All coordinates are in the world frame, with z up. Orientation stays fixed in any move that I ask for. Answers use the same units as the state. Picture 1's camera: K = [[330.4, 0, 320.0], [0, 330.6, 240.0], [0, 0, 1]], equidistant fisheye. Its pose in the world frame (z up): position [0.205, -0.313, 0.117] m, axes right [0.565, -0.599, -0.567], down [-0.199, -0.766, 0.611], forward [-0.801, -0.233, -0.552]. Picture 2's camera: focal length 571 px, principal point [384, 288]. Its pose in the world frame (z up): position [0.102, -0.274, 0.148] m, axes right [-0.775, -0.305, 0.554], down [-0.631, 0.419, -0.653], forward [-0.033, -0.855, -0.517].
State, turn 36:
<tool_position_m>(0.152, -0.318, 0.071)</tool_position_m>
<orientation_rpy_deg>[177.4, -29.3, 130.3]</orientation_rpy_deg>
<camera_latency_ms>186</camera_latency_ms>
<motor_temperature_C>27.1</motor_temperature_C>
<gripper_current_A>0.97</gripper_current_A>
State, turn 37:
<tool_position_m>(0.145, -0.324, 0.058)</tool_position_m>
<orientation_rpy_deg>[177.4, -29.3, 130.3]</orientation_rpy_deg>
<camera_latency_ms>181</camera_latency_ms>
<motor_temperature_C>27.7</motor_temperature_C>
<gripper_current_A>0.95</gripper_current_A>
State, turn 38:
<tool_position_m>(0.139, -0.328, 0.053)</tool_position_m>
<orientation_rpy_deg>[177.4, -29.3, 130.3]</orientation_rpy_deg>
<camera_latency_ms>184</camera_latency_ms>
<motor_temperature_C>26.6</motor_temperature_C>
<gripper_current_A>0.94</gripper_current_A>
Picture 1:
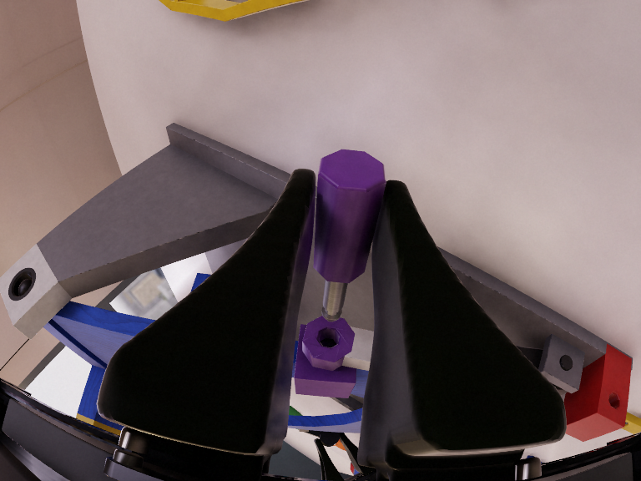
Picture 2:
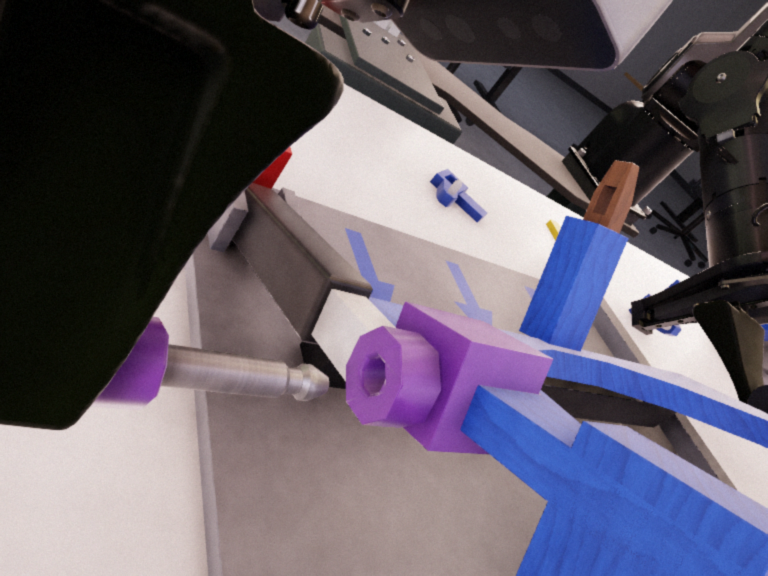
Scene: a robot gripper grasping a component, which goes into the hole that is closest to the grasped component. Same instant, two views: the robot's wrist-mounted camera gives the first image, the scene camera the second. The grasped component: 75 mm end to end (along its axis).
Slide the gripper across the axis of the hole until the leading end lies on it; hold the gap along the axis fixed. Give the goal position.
(0.140, -0.329, 0.056)

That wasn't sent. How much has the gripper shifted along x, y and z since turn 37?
(-0.006, -0.004, -0.005)
